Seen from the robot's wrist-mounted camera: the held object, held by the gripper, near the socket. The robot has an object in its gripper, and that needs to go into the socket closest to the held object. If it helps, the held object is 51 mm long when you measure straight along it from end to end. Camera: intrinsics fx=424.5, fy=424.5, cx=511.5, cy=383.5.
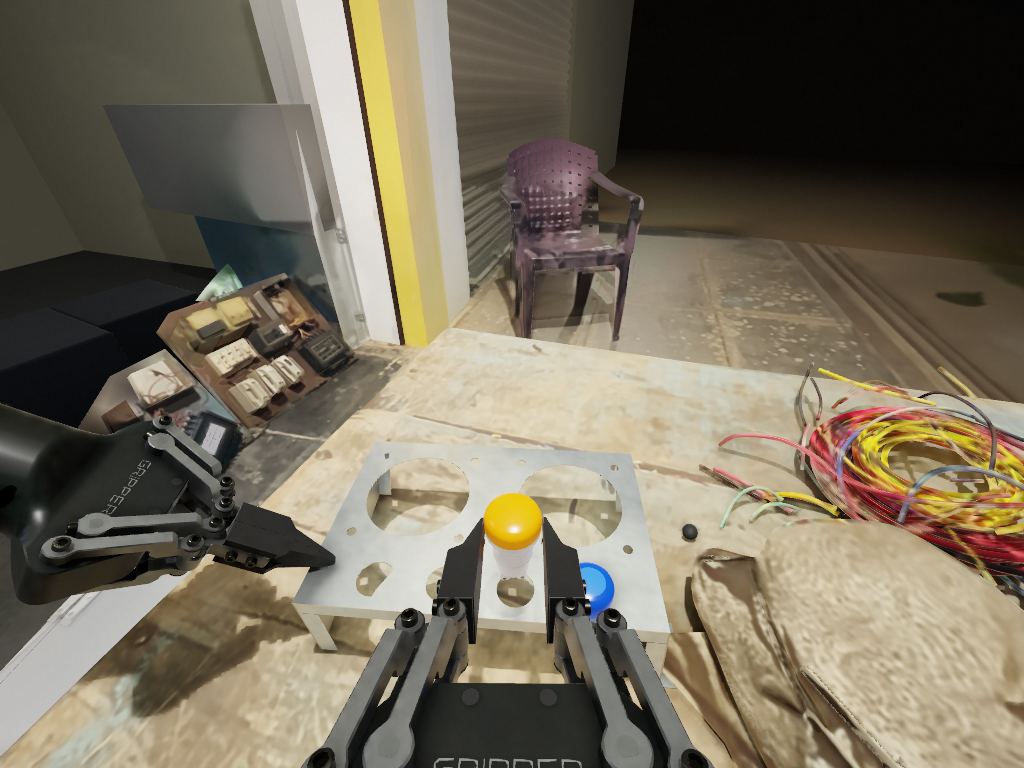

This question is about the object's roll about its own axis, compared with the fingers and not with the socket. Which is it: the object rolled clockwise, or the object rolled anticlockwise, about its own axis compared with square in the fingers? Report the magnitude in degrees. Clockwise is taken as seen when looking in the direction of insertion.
anticlockwise, 5°
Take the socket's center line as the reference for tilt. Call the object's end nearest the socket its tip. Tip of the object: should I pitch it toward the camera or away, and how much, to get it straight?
Toward, 3°
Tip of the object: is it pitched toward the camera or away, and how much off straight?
Away, 3°
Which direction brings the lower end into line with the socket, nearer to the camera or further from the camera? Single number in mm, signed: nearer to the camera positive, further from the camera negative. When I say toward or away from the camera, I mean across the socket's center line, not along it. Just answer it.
-3
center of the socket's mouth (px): (515, 588)
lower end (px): (512, 570)
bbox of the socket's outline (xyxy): [496, 571, 534, 607]
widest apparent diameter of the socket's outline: 38 px
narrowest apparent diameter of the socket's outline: 36 px
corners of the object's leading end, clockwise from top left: (499, 561), (524, 559), (526, 579), (500, 581)
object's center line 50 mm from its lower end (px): (512, 512)
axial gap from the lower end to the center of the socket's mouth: 22 mm
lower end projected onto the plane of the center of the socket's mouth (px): (512, 593)
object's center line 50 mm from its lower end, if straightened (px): (512, 507)
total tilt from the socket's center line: 3°
